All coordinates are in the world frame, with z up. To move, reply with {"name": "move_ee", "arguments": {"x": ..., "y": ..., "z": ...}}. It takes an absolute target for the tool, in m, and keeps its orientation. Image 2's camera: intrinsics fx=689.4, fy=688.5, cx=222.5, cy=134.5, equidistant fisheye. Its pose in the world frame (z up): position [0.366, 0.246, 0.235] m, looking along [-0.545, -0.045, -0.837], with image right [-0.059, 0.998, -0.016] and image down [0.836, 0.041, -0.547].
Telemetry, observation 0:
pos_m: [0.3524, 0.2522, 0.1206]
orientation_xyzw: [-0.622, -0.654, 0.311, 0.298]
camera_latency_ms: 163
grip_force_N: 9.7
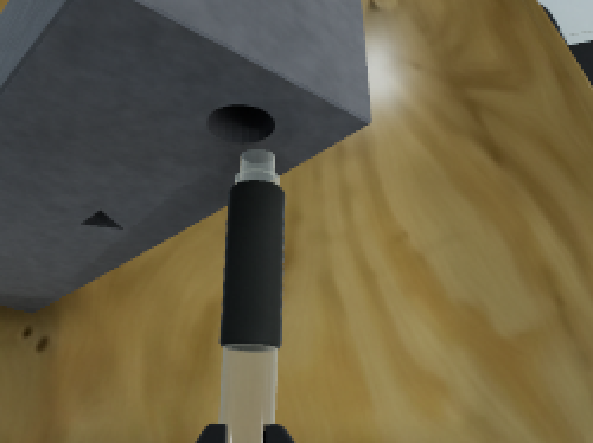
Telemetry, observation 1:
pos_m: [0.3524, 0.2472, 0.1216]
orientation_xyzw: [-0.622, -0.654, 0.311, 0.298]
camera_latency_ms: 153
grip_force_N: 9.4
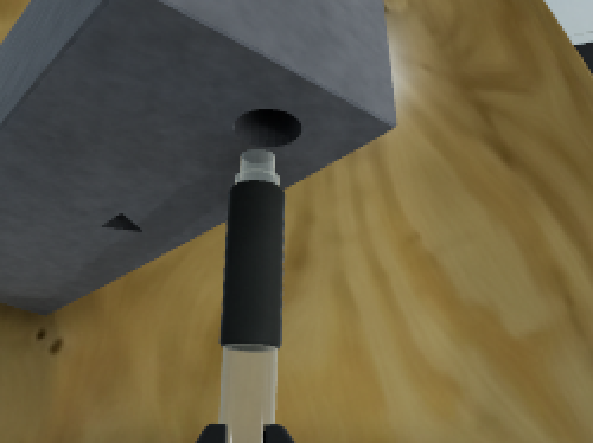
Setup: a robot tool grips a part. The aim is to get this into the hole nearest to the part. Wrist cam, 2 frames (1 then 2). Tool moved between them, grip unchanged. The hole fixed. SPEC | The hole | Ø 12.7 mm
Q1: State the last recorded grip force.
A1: 9.4 N
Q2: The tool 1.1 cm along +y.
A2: {"name": "move_ee", "arguments": {"x": 0.3524, "y": 0.2582, "z": 0.1216}}
